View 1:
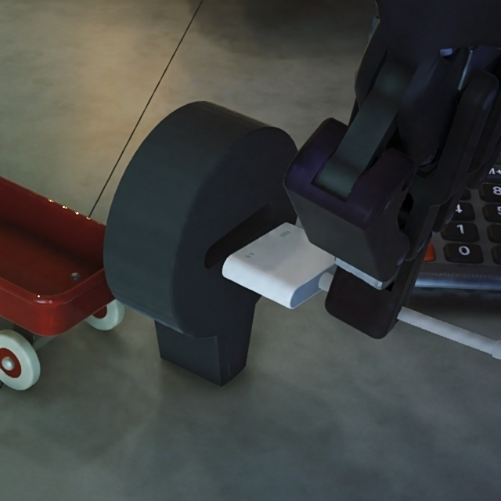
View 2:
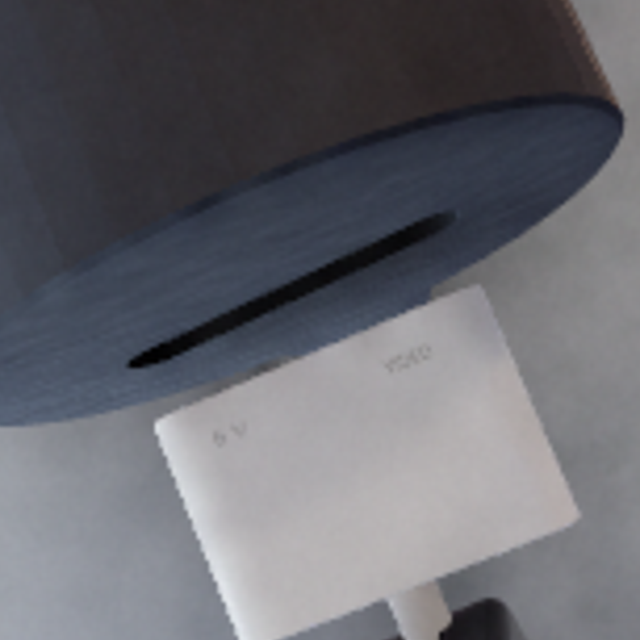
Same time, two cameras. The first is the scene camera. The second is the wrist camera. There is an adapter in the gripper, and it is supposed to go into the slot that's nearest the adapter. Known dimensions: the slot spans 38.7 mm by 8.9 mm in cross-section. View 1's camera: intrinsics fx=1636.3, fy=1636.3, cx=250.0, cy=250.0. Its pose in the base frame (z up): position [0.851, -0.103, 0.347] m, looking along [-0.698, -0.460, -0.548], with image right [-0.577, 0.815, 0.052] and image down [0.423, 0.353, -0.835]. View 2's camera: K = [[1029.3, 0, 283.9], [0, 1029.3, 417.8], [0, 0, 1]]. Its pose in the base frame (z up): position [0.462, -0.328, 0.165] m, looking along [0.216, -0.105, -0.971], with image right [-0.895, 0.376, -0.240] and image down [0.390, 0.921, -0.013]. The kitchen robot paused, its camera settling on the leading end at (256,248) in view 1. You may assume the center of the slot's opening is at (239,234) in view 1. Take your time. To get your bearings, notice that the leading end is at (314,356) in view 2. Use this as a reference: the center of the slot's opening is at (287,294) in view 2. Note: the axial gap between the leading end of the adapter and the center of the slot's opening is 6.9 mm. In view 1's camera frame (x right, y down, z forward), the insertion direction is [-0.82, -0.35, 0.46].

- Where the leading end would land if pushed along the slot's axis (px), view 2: (290,298)
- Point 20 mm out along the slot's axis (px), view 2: (360,470)
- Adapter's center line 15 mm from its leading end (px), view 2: (368,487)
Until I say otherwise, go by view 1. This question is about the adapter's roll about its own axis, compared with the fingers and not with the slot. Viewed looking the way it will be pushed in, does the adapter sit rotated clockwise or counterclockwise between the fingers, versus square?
clockwise
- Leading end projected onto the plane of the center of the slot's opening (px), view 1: (239,241)
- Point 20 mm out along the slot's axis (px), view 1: (290,256)
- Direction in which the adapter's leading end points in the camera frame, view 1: [-0.81, -0.38, 0.45]
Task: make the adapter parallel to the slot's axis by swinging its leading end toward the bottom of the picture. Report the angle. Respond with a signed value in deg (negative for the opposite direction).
1.5
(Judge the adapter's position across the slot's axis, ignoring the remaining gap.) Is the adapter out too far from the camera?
Yes
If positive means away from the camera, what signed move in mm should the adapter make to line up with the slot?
-1 mm
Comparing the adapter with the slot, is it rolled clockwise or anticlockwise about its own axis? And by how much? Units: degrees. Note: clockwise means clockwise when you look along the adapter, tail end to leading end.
7.2 degrees clockwise
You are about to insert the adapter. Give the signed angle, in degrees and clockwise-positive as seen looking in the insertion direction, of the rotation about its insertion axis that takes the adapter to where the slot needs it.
-7.2°
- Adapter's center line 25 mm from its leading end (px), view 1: (320,278)
